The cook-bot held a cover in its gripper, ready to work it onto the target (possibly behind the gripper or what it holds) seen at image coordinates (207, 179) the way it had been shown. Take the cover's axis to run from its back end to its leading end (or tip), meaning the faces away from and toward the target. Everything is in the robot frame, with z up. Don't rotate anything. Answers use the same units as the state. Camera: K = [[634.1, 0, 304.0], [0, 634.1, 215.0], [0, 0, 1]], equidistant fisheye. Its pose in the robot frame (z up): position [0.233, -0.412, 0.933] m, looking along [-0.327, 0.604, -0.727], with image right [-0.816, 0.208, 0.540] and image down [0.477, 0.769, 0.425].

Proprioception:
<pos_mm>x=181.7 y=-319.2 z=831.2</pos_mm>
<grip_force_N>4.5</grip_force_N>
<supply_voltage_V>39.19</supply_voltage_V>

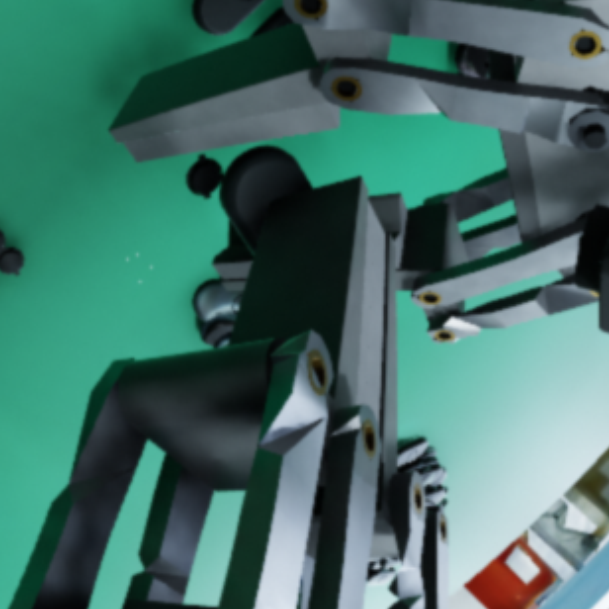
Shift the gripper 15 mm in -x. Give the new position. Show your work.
Now at x=181.7 y=-319.2 z=831.2
Move by x=-15.0 y=0.0 z=0.0
x: 181.7 - 15.0 = 166.7
y: -319.2 + 0.0 = -319.2
z: 831.2 + 0.0 = 831.2
Answer: x=166.7 y=-319.2 z=831.2
